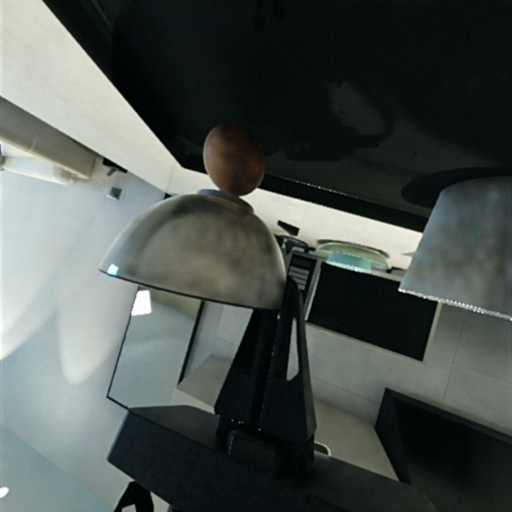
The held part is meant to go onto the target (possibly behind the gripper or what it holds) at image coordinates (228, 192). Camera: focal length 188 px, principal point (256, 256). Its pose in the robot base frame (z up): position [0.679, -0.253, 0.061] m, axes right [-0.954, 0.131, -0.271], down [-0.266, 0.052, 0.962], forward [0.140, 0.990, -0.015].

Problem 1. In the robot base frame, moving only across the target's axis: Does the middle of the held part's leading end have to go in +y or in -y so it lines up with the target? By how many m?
-y, 0.0004 m

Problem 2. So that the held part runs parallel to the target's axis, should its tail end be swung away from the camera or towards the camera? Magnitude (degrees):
away, 8°

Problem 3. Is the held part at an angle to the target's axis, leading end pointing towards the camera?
no

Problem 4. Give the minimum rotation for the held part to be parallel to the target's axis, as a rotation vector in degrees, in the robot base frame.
[-8, 3, 0]

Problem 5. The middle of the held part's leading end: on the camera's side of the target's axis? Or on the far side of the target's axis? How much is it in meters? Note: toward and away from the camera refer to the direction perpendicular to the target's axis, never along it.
Can't tell exactly from this view: probably between 0.0020 m to the camera's side and 0.0100 m to the far side. I'd look again from closer, or from another side.

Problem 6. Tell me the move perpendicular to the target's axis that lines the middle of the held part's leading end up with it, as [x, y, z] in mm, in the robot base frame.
[0.6, -0.4, 0.0]

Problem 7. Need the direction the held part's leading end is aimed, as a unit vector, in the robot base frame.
[0.06, 0.13, -0.99]

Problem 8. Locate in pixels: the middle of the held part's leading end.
(225, 205)

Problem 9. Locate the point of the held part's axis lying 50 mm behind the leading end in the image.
(207, 269)

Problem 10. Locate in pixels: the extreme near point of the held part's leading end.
(229, 192)

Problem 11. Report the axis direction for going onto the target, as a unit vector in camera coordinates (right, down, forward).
[0.27, -0.96, 0.01]

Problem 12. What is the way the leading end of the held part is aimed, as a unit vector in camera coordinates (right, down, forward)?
[0.23, -0.96, 0.15]

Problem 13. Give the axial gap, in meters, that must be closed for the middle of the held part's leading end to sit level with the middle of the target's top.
0.0098 m

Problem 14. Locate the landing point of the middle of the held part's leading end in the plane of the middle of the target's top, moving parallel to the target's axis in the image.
(229, 192)

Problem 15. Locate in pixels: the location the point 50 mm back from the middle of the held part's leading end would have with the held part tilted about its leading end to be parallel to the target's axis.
(207, 269)
